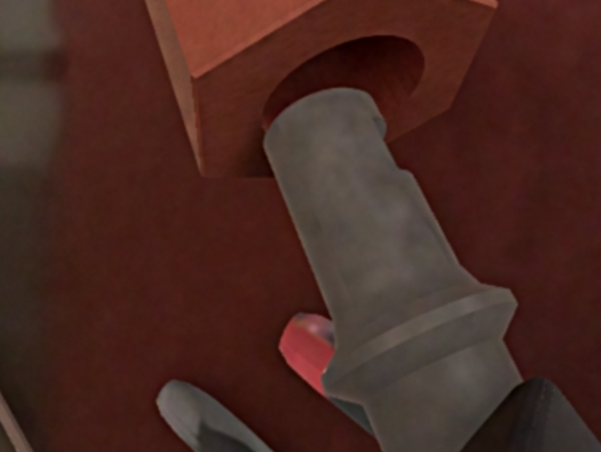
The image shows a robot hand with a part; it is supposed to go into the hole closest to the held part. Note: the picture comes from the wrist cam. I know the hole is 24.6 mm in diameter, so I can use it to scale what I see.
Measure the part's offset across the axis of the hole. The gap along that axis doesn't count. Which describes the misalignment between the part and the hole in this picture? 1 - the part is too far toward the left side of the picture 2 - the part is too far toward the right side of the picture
1
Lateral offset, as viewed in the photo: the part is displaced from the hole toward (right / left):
Left
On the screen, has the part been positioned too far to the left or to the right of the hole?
It has been positioned too far to the left.
